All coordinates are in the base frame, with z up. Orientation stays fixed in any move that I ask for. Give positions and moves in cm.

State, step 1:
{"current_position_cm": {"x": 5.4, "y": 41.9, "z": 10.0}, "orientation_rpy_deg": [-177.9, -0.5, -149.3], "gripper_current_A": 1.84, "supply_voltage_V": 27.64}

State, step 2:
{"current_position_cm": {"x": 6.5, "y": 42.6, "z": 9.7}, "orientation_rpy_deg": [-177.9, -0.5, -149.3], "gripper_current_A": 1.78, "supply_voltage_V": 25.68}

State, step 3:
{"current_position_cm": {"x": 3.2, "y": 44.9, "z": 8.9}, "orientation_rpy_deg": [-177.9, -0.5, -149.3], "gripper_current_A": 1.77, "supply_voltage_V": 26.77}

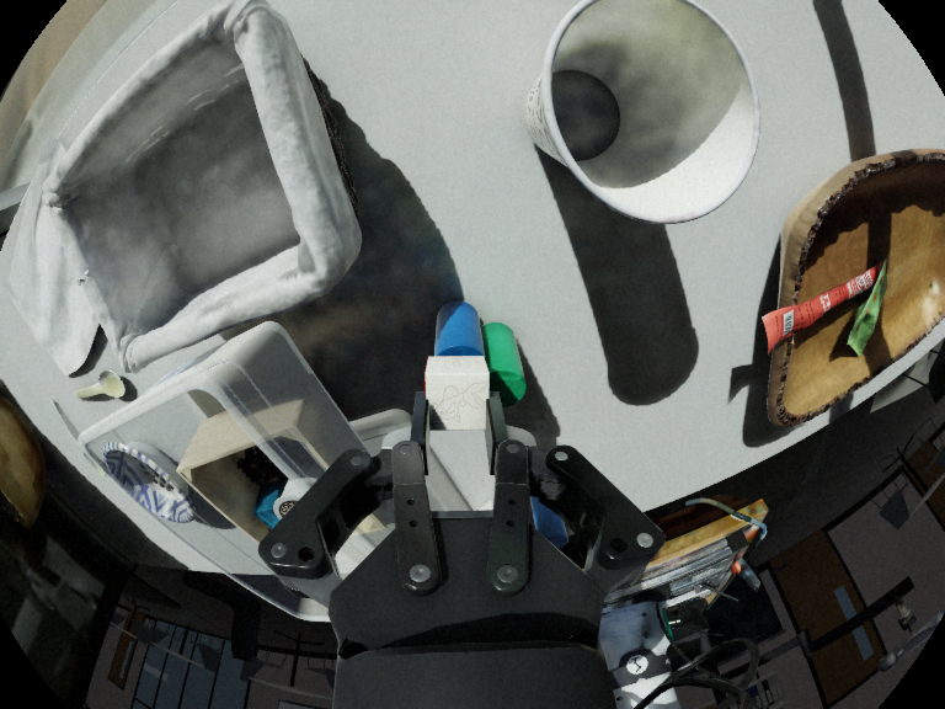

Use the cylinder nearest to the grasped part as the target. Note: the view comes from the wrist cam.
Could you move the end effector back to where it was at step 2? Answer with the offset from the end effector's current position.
{"x": 3.3, "y": -2.3, "z": 0.8}
